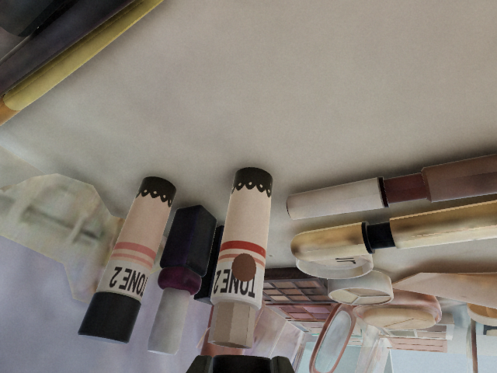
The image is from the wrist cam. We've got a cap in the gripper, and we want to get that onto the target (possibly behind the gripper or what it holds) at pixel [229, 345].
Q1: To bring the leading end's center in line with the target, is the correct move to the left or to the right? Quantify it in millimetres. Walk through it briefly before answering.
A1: Leading end at (242, 357), target at (229, 345)
Gap along the axis ≈ 3.2 mm
Pushed straight on, it lands at (243, 346)
Its miss has a component of 14.2 px to the right
Scale that way ≈ 2.94 px/mm
Offset = 14.2 / 2.94 = 4.8 mm
Answer: 4.8 mm left
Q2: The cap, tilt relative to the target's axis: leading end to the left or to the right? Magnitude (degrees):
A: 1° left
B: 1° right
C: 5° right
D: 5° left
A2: D
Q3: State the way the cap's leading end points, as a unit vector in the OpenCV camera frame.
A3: [0.04, -0.83, 0.56]
